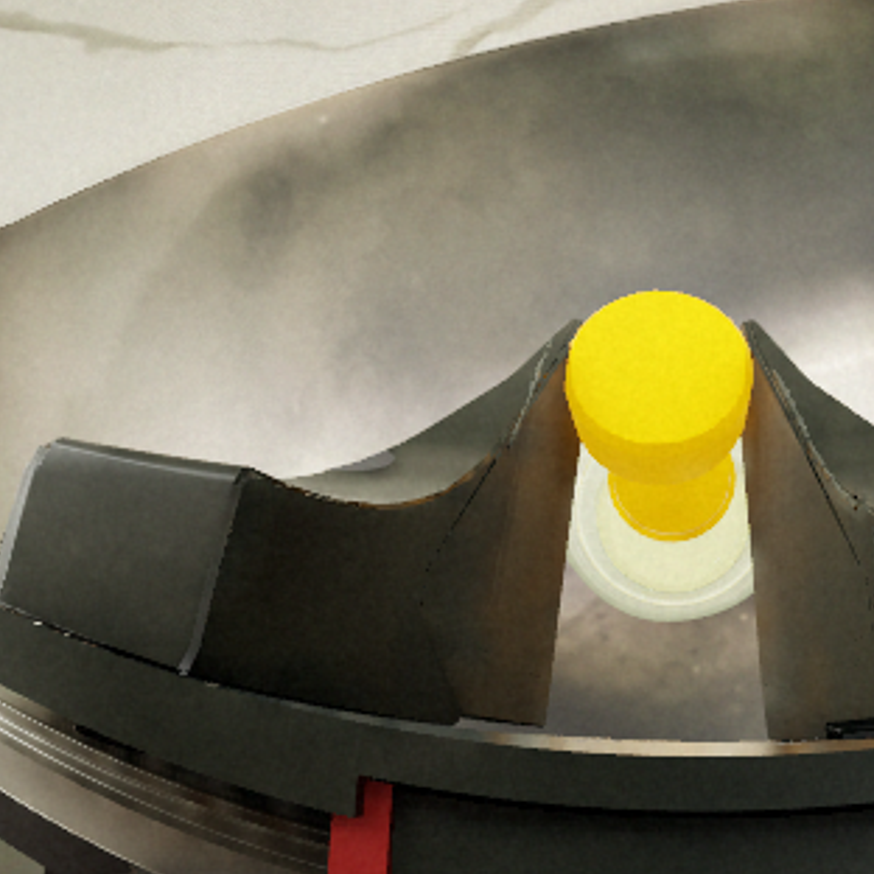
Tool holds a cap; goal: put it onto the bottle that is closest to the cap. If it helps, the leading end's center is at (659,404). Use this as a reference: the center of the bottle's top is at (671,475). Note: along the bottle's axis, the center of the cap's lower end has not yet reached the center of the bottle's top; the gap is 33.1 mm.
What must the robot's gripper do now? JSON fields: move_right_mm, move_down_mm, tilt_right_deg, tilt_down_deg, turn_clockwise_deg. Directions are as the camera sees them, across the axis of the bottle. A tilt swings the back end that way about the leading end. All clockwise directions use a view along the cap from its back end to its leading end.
{"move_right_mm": 2.2, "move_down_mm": 9.7, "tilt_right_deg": 0, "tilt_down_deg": 14, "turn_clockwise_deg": 0}
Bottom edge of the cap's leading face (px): (659,486)
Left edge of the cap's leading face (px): (573,404)
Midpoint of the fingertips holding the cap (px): (661,313)
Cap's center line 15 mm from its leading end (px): (657,365)
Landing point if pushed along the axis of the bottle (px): (662,434)
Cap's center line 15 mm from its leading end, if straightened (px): (658,386)
